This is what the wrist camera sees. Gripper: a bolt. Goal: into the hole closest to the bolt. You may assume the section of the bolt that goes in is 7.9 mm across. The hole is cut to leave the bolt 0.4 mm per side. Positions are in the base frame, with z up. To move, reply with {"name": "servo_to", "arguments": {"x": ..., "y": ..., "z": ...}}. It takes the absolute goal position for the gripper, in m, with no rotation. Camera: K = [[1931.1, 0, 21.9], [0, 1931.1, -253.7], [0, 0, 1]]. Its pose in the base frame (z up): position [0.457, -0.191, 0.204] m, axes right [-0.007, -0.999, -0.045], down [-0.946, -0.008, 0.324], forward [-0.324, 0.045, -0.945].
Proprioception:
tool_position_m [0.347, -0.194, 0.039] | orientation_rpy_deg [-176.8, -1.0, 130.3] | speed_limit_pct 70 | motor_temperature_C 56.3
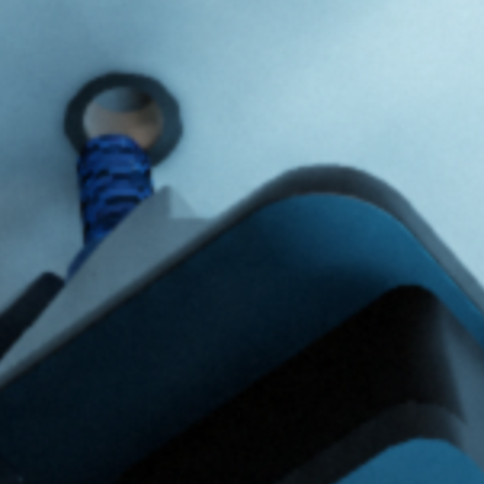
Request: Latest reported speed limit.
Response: 70%

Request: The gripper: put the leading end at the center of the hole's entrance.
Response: {"name": "servo_to", "arguments": {"x": 0.349, "y": -0.195, "z": 0.033}}
